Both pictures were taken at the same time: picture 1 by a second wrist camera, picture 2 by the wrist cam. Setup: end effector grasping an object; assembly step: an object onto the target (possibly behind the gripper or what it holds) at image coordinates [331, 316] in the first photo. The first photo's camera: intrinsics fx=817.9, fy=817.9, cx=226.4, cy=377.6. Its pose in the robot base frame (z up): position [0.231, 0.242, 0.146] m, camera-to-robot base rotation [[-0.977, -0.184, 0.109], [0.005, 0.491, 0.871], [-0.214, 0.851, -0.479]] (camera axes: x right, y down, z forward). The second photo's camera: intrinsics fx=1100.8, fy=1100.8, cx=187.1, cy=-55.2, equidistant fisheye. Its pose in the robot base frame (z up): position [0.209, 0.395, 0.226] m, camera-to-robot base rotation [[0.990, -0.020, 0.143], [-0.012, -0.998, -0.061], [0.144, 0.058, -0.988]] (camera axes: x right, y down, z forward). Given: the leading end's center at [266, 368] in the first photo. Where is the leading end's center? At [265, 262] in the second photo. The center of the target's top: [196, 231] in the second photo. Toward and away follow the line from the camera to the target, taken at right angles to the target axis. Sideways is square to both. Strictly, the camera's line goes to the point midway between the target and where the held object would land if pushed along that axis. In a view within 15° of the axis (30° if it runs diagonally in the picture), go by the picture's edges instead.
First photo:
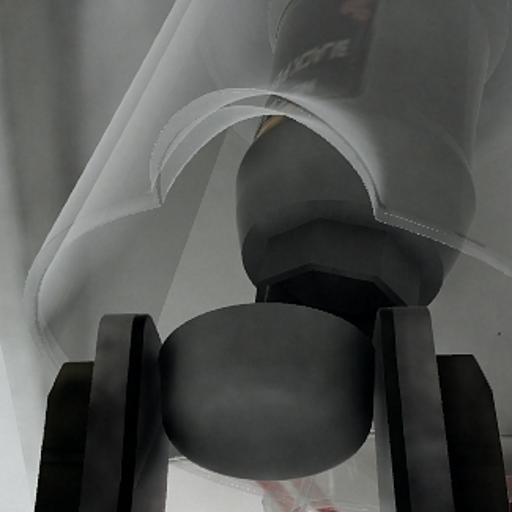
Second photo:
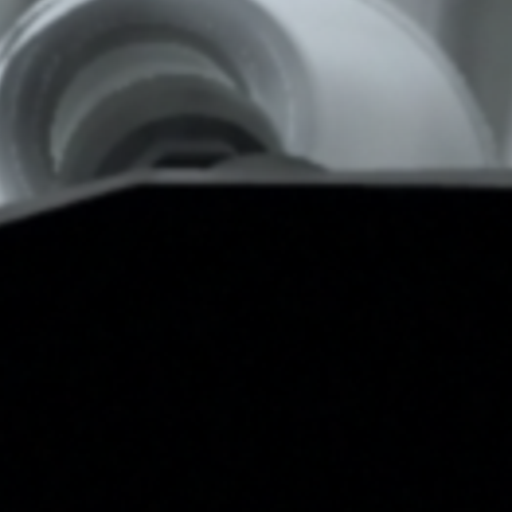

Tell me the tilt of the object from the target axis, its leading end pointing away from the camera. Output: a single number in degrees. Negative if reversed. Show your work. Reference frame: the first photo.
If it were straight, the object would be seen about 60° from end-on
It's seen about 58° from end-on
Its back end leans 60 - 58 = 2° towards the camera, so its leading end points away from the camera
So: 2
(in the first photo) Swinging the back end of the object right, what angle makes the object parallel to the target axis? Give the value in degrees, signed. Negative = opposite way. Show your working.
Leading end at [266, 368]
10 mm back along its center line: [266, 430]
If it were straight, that would be at [253, 430]
The difference has a component of 13.1 px right
At about 7.33 px/mm, that's 13.1 / 7.33 = 1.8 mm
Its back end leans asin(1.8 / 10) = 10° that way, so its leading end points left
So: -10
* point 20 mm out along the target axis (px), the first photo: [309, 434]
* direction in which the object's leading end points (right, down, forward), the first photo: [0.03, -0.85, 0.52]
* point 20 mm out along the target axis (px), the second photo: [220, 279]
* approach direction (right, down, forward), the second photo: [-0.14, -0.06, 0.99]
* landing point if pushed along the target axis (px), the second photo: [248, 236]
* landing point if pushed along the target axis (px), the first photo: [281, 303]
